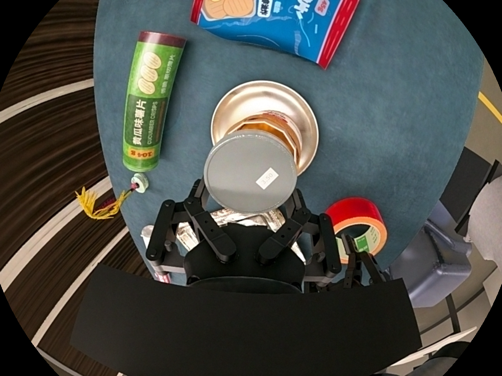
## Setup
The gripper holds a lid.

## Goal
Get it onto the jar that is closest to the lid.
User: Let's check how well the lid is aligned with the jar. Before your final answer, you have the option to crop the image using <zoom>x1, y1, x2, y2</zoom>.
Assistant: <zoom>180, 110, 310, 240</zoom>
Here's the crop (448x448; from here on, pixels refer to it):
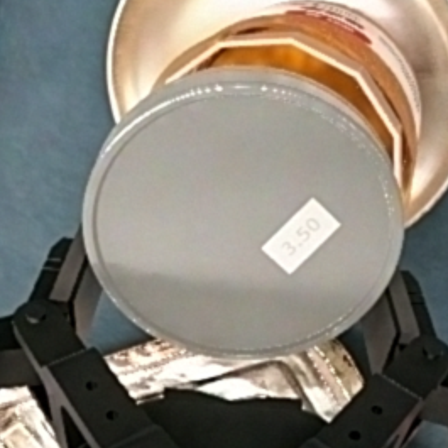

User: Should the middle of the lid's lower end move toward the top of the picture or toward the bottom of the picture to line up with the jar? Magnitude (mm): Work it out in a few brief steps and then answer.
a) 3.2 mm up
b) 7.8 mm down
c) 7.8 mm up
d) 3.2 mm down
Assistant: Leading end at [243, 215], jar at [267, 169]
Gap along the axis ≈ 15.2 mm
Pushed straight on, it lands at [257, 193]
Its miss has a component of 24.5 px toward the bottom of the picture
Scale that way ≈ 3.13 px/mm
Offset = 24.5 / 3.13 = 7.8 mm
Answer: c

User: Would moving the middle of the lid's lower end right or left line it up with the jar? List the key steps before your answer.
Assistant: Leading end at [243, 215], jar at [267, 169]
Gap along the axis ≈ 15.2 mm
Pushed straight on, it lands at [257, 193]
Its miss has a component of 9.7 px left
Scale that way ≈ 3.35 px/mm
Offset = 9.7 / 3.35 = 2.9 mm
Answer: Right

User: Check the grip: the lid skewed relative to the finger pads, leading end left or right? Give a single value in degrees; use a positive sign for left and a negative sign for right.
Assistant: 0

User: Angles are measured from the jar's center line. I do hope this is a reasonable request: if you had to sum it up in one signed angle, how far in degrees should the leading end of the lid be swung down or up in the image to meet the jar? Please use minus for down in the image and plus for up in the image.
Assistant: -2°

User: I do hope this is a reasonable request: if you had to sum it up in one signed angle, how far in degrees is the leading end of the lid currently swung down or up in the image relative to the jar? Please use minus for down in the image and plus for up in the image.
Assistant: +2°
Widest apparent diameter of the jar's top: 264 px
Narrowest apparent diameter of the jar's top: 235 px
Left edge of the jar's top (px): [144, 157]
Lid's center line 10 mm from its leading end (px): [242, 234]
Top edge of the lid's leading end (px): [243, 64]
